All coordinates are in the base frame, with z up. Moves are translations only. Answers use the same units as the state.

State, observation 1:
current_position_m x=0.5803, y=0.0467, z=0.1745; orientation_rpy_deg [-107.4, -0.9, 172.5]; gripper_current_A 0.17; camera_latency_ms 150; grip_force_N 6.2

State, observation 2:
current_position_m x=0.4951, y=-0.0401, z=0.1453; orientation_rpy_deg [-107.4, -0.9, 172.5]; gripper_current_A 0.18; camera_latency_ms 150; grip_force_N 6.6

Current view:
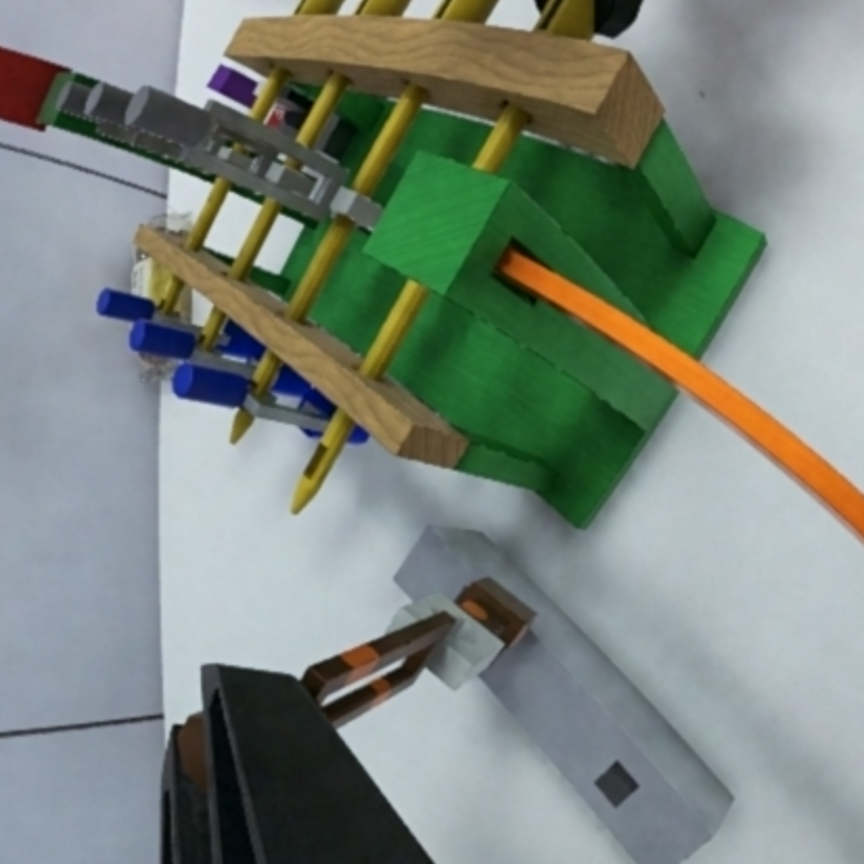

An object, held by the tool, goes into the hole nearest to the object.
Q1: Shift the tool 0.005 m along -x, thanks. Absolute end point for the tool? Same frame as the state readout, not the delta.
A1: x=0.4901, y=-0.0401, z=0.1453
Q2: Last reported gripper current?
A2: 0.18 A
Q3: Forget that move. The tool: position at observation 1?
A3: x=0.5803, y=0.0467, z=0.1745
